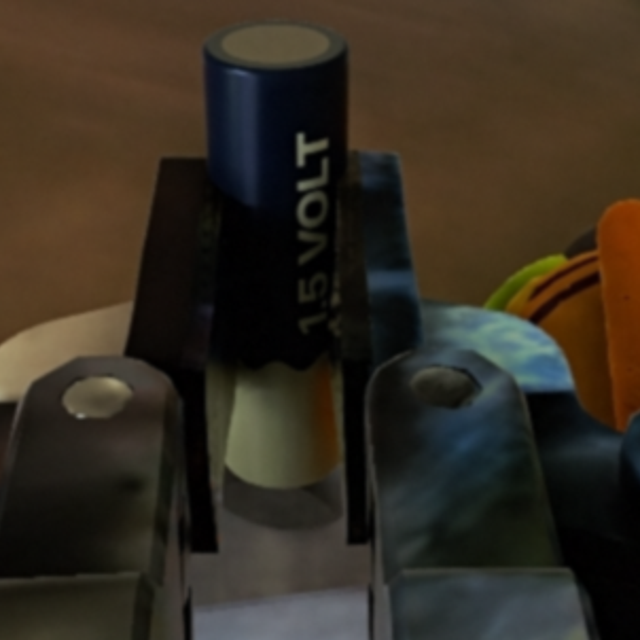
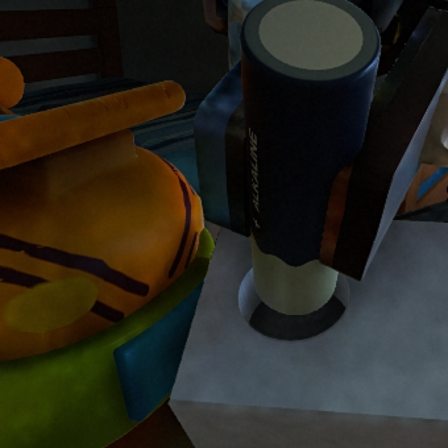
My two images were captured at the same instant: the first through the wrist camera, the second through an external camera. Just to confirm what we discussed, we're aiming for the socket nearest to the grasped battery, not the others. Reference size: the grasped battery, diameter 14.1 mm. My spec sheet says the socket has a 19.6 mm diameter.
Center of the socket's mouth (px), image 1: (281, 469)
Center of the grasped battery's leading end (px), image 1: (283, 459)
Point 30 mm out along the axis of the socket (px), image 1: (325, 260)
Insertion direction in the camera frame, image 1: [-0.18, 0.79, 0.59]
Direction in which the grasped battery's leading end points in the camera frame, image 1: [-0.01, 0.84, 0.55]
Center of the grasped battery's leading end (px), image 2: (294, 282)
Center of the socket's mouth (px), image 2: (293, 292)
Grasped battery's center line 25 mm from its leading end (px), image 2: (300, 193)
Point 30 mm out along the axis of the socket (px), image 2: (273, 162)
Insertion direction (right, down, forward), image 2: [0.02, 0.60, 0.80]
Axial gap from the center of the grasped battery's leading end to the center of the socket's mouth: 2.2 mm
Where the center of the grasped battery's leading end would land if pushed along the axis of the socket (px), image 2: (296, 290)
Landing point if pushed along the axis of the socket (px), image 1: (280, 473)
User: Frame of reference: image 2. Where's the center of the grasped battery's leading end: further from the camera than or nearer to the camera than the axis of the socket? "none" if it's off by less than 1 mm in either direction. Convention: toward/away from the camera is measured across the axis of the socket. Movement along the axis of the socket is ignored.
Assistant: none
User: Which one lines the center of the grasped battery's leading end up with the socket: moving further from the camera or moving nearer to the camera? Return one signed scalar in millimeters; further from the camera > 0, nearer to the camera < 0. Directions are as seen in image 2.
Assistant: -0.5
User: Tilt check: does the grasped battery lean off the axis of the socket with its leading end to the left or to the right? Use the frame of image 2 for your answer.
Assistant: Left
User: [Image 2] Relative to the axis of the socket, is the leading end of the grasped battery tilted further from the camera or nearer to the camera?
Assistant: Further
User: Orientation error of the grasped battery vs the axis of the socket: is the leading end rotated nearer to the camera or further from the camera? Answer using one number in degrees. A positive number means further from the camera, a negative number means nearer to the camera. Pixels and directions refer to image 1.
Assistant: -2.8
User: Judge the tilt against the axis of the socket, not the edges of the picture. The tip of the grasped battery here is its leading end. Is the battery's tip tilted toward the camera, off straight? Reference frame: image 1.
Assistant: Yes.
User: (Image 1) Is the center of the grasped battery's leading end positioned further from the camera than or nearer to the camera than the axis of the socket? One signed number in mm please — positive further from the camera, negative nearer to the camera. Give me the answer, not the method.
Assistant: -0.7
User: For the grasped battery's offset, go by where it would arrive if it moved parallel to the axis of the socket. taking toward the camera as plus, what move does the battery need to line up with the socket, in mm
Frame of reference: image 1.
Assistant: -0.7 mm
